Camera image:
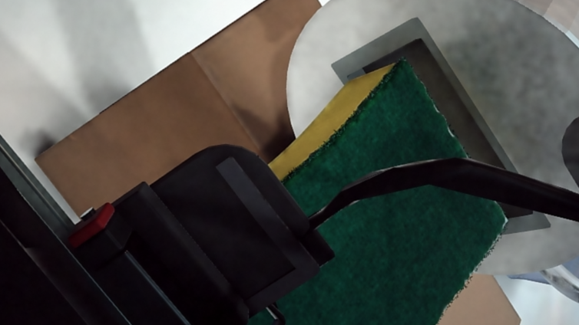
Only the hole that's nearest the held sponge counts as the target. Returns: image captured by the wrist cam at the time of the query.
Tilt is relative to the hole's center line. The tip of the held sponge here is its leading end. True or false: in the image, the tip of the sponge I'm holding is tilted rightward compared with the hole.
True
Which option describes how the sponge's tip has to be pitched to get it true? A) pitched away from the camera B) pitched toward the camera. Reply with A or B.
A
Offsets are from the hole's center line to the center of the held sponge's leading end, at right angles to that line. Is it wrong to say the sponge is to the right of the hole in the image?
Yes
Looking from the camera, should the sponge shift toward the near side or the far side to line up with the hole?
Far side
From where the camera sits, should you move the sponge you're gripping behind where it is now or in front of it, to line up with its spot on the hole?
Behind
